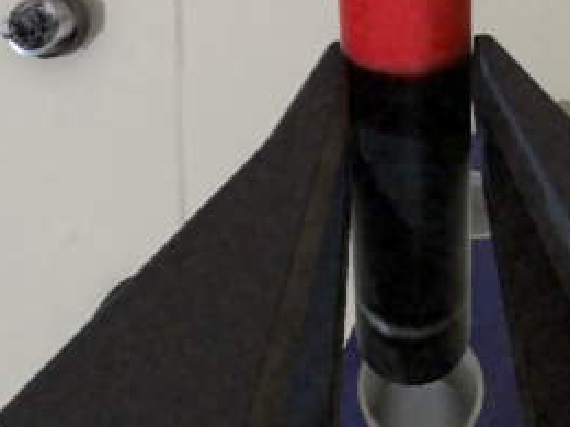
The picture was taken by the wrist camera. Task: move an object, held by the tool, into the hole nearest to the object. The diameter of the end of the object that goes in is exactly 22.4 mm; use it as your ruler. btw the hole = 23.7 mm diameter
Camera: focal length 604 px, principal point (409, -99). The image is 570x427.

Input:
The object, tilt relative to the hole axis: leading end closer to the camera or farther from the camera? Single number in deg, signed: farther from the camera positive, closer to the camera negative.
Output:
0
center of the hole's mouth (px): (420, 381)
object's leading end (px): (413, 334)
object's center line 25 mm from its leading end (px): (410, 230)
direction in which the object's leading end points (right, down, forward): [0.02, 0.97, 0.26]
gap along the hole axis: 15.1 mm
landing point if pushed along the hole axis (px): (413, 391)
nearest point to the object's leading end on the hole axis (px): (420, 325)
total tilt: 1°
